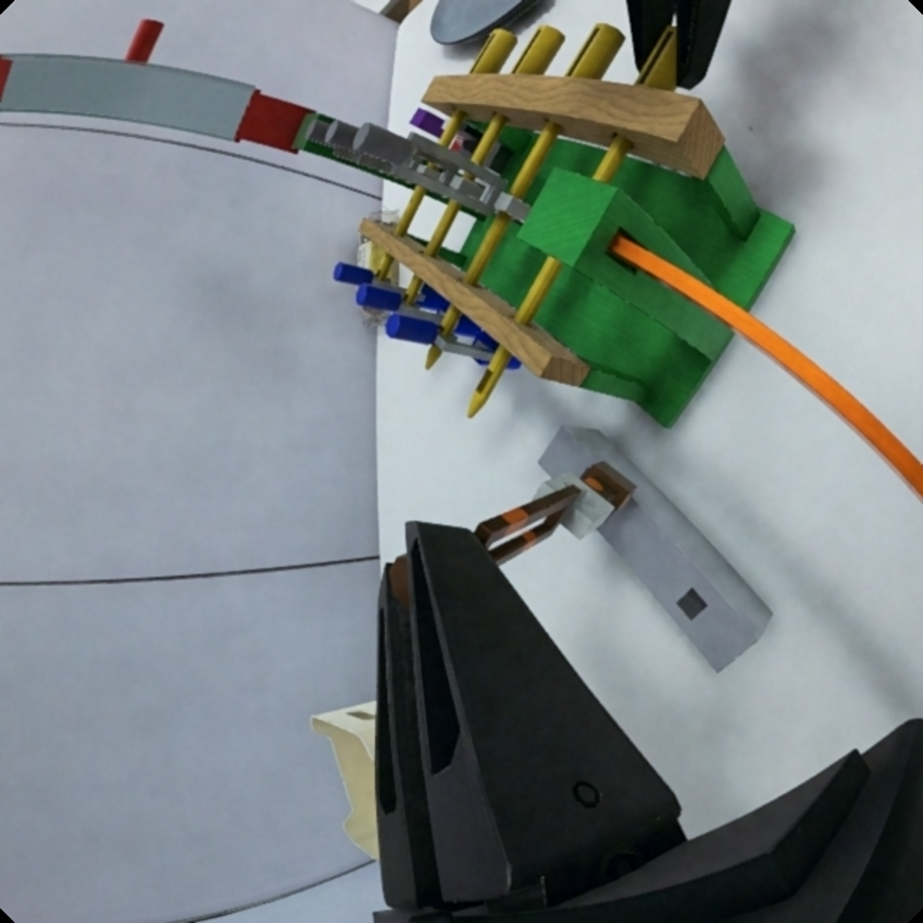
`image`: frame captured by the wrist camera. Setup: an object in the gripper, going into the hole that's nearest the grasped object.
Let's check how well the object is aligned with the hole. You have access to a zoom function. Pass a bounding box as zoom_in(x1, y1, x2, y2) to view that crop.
zoom_in(530, 340, 760, 570)
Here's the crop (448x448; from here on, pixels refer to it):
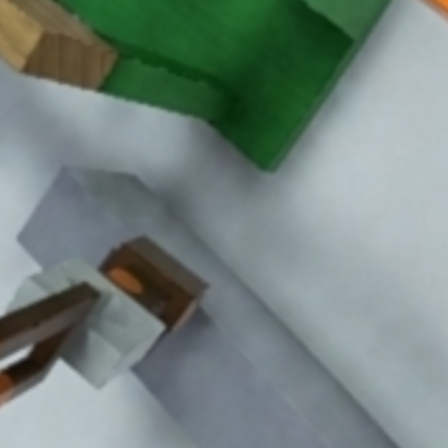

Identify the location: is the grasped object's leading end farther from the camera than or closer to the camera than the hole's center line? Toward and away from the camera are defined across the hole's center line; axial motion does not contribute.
Closer

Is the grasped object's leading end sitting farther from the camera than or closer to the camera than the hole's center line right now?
Closer

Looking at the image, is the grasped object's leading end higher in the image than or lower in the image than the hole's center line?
Higher

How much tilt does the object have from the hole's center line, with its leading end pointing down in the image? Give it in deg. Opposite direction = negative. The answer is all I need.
-8

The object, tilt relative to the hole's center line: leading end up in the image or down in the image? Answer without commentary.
Up

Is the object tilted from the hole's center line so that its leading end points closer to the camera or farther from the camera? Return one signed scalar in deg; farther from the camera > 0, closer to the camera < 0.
10

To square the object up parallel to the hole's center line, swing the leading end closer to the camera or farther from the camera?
Closer

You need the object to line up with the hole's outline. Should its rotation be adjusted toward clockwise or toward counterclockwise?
It should be adjusted toward clockwise.
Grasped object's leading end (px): (166, 277)
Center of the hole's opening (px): (128, 303)
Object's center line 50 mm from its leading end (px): (84, 321)
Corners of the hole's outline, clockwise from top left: (113, 246), (179, 315), (142, 361), (80, 291)
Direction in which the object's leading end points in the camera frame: [0.60, -0.12, 0.79]
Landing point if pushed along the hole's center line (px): (185, 275)
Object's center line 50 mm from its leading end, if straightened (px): (38, 284)
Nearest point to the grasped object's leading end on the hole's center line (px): (107, 305)
